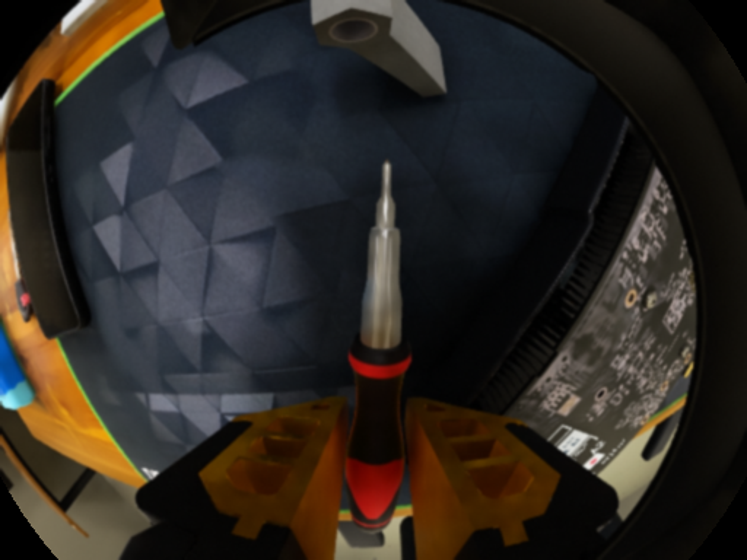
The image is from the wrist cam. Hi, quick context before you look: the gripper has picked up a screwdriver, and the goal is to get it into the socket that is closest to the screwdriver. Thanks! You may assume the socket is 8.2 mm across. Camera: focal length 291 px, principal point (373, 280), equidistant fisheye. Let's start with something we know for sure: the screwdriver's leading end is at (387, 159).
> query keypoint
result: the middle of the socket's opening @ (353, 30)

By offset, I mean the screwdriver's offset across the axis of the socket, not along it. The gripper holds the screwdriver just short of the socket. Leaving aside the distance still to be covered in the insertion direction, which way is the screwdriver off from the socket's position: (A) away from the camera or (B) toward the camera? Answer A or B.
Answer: A
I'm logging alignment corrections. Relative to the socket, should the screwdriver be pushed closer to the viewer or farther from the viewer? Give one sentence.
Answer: It should be pushed closer to the viewer.
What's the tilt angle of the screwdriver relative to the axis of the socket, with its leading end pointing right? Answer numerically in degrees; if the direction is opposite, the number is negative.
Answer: +6.9
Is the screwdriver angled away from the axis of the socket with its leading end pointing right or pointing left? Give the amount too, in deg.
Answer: 6.9° right
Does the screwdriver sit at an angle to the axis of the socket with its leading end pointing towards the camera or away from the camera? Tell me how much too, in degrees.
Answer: 0.9° away
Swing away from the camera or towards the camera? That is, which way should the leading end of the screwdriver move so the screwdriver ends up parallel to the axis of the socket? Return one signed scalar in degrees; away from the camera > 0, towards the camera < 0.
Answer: -0.9
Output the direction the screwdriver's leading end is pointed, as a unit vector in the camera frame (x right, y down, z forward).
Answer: [0.03, -0.96, -0.27]
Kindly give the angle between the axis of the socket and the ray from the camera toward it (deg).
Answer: 57.1
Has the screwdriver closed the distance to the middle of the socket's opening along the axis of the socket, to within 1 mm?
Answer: No
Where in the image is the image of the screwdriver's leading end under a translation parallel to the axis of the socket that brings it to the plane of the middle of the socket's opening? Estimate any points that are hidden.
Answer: (376, 53)
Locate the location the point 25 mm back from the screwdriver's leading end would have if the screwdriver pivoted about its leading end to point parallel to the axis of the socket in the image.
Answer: (396, 271)
